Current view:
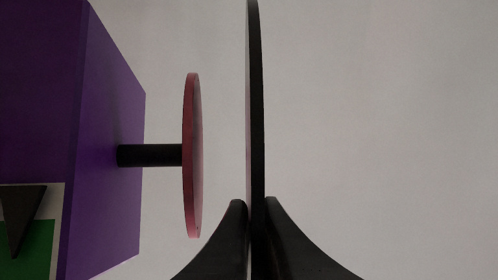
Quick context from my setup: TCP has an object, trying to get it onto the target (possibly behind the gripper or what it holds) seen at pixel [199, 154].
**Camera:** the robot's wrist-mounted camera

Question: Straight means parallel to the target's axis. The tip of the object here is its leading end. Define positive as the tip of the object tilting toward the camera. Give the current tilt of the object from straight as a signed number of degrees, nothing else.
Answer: -4
